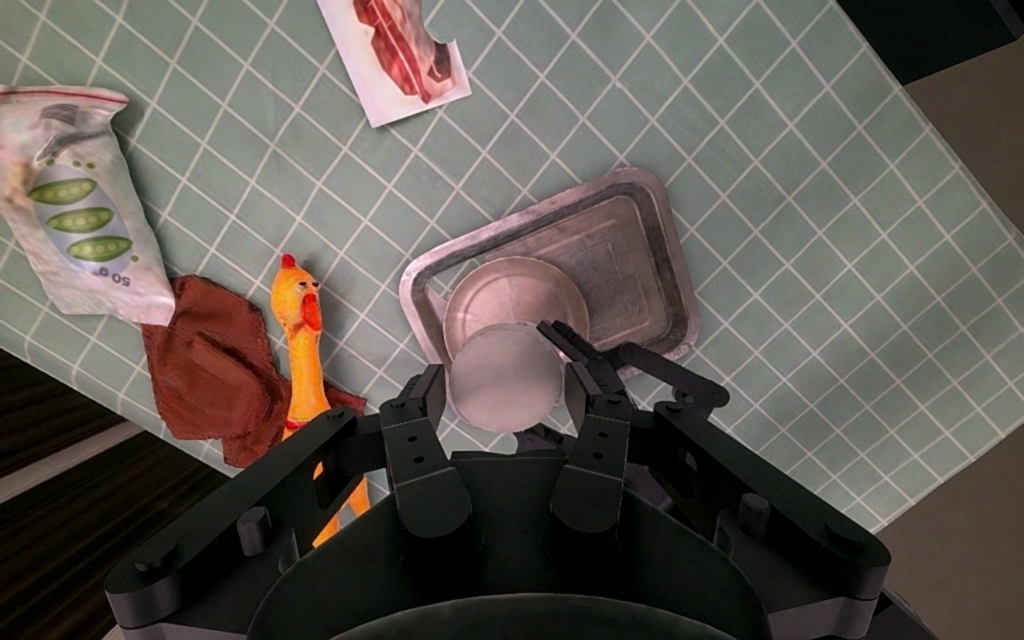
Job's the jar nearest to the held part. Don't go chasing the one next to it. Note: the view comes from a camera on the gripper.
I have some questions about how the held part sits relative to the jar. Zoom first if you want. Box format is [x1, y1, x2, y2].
[410, 250, 600, 440]
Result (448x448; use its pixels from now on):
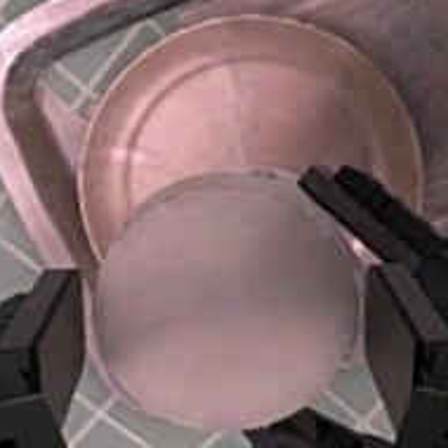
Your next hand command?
Move the held part 7.0 mm to the right and 9.8 mm away from the viewer. Then slide it straight on.
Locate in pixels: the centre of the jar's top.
(264, 306)
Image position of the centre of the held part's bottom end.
(233, 296)
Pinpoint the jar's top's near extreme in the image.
(260, 213)
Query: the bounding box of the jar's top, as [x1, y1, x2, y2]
[170, 214, 361, 391]
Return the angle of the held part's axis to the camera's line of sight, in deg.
24°
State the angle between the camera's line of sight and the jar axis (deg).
25°
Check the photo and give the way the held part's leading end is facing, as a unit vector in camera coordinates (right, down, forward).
[-0.03, -0.24, 0.97]
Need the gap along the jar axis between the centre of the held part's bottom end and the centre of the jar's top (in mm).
15.6 mm
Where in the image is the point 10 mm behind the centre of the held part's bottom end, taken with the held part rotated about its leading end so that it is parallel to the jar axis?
(233, 316)
